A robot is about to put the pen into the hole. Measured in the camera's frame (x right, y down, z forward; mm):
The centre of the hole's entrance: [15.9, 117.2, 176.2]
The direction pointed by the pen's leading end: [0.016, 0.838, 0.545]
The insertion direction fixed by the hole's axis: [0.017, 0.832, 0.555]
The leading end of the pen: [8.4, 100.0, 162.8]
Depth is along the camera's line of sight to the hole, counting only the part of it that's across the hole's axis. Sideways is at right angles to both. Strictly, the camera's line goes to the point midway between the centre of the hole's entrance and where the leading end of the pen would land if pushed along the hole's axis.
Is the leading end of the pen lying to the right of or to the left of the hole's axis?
left

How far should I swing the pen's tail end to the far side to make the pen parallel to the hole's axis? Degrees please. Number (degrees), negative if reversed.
-1

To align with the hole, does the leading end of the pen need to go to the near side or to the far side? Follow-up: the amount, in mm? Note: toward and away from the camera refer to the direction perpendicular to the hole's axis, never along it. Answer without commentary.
2 mm to the far side
